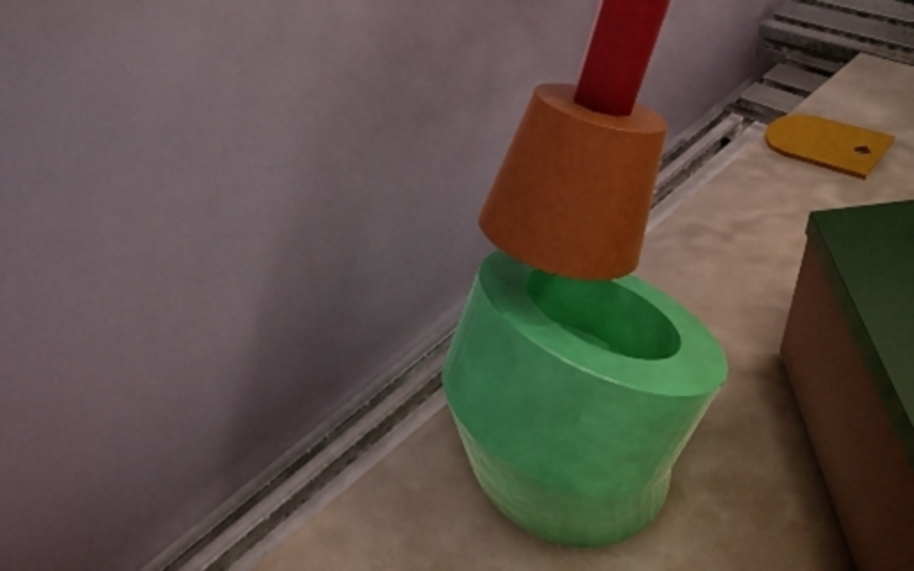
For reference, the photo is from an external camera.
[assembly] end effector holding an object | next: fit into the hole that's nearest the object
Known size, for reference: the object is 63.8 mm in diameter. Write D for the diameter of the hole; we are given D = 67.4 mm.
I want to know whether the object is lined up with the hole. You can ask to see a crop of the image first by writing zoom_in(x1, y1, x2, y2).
zoom_in(320, 0, 810, 490)
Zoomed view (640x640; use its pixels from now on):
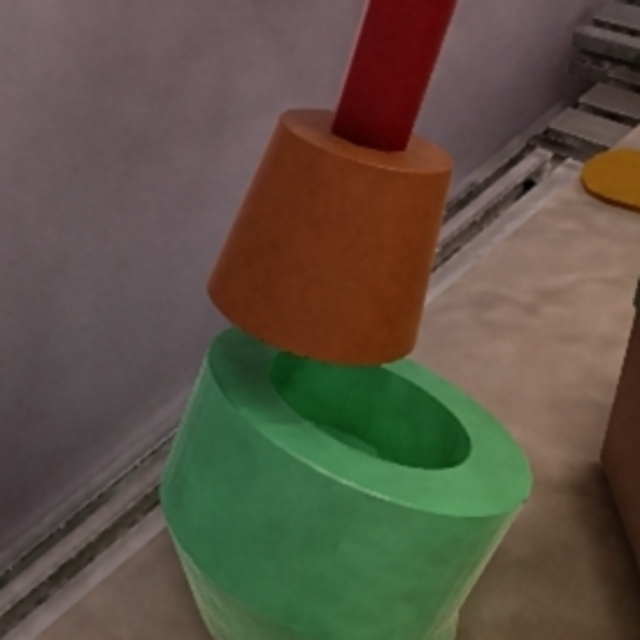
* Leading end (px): [311, 308]
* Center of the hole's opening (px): [369, 403]
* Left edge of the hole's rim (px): [271, 359]
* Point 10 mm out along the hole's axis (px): [382, 376]
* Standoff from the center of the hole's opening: 0.0249 m
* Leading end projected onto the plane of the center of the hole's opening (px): [281, 378]
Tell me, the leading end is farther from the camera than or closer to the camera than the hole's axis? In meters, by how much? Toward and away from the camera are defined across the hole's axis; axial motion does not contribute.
0.0102 m closer
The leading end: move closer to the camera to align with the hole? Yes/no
No
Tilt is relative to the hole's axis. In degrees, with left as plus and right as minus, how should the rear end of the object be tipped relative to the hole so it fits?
-4°
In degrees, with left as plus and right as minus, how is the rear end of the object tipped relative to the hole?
+4°
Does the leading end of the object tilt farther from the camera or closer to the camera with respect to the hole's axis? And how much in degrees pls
5° farther
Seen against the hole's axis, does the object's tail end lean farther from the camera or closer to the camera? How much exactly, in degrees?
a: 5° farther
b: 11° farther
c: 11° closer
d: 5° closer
d
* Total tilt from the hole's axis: 7°
